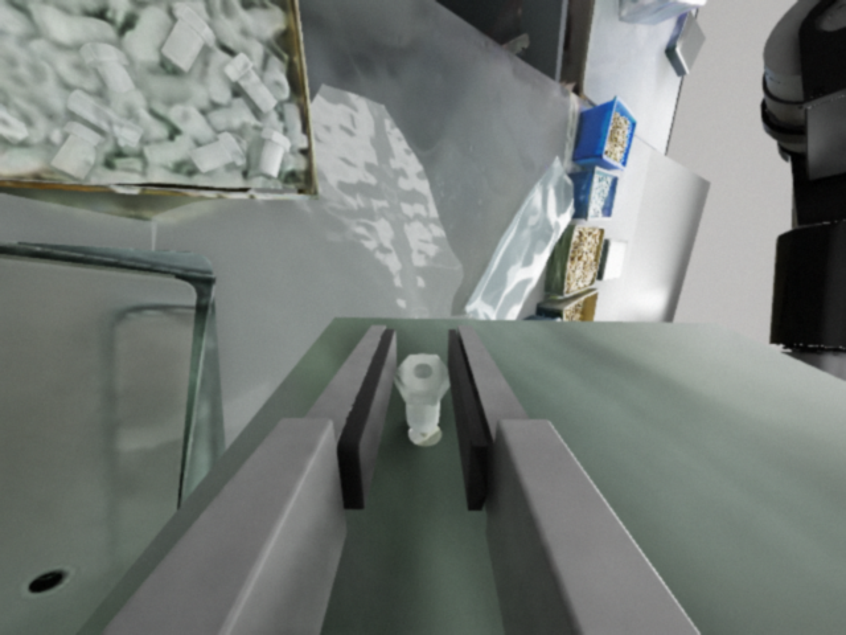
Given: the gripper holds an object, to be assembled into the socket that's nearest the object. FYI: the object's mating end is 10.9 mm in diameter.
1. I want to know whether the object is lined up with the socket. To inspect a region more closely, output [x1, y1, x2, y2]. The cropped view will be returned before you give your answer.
[360, 310, 540, 490]
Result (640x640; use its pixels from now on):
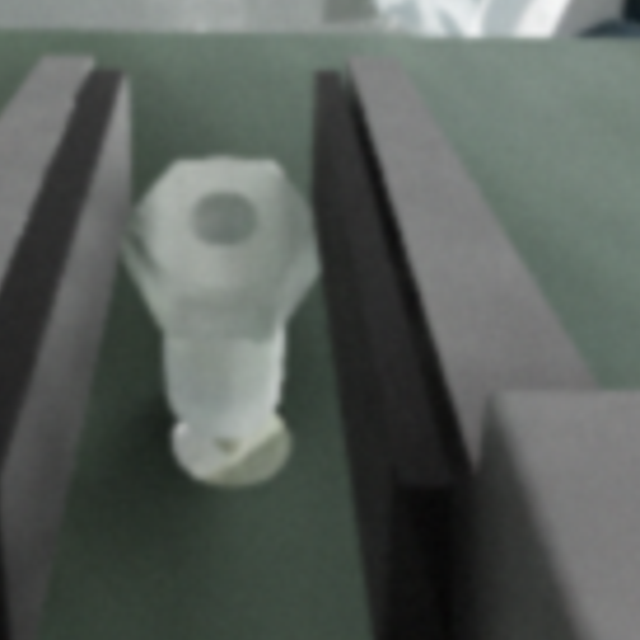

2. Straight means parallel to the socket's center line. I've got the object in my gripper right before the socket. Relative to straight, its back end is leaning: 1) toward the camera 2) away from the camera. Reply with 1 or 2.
1

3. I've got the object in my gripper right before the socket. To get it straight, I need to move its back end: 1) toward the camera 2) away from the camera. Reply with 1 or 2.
2
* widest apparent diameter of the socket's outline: 120 px
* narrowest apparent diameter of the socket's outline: 95 px
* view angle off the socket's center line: 43°
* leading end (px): [223, 389]

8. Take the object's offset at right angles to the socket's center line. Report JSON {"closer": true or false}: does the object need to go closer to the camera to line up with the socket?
{"closer": true}
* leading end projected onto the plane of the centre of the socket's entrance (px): [223, 405]
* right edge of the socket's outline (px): [292, 436]

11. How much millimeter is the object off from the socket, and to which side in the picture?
0.8 mm to the left

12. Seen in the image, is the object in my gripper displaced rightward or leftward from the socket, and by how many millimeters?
Leftward, 0.8 mm
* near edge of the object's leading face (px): [223, 443]
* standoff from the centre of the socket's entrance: 2.1 mm
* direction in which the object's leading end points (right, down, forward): [0.00, 0.78, 0.62]
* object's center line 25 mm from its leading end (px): [223, 217]
